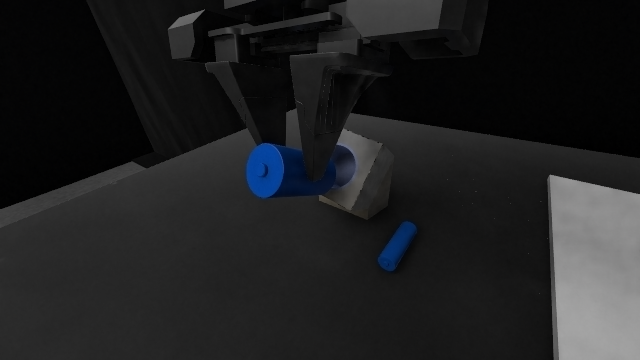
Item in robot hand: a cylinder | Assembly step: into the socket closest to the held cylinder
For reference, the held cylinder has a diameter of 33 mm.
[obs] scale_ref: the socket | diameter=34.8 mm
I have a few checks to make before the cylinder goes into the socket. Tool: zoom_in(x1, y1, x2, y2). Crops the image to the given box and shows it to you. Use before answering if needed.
zoom_in(210, 100, 370, 260)
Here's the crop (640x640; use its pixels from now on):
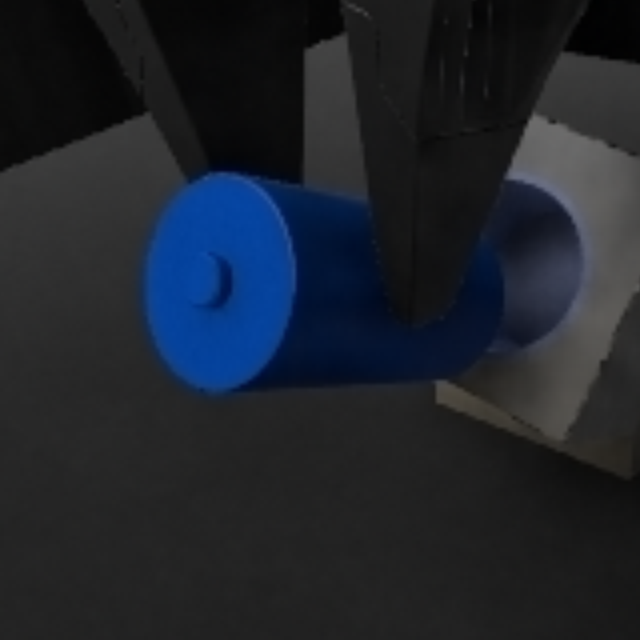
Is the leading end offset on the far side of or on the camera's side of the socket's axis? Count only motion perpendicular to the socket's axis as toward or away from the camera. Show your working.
Leading end at (435, 297), socket at (499, 265)
Gap along the axis ≈ 8.2 mm
Pushed straight in, it lands at (451, 301)
Its miss has a component of 37.2 px away from the camera
Scale that way ≈ 4.46 px/mm
Offset = 37.2 / 4.46 = 8.3 mm
So: Far side
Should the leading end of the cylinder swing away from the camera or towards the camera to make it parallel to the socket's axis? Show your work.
Leading end at (435, 297)
50 mm back along its center line: (253, 285)
If it were straight, that would be at (295, 269)
The difference has a component of 39.0 px away from the camera
At about 5.34 px/mm, that's 39.0 / 5.34 = 7.3 mm
Its back end leans asin(7.3 / 50) = 8° that way, so its leading end points towards the camera
So: Away
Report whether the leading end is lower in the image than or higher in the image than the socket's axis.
Lower
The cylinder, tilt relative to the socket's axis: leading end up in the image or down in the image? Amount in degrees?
Up, 5°
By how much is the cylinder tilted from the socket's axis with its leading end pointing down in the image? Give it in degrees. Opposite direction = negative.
-5
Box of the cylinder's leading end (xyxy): [370, 214, 506, 381]
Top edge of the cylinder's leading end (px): (452, 215)
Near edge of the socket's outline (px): (580, 285)
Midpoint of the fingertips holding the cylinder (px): (331, 297)
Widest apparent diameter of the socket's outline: 173 px
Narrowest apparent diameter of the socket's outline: 157 px
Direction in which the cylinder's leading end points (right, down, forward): [0.57, 0.02, 0.82]
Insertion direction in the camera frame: [0.42, 0.07, 0.90]
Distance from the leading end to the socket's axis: 12.7 mm
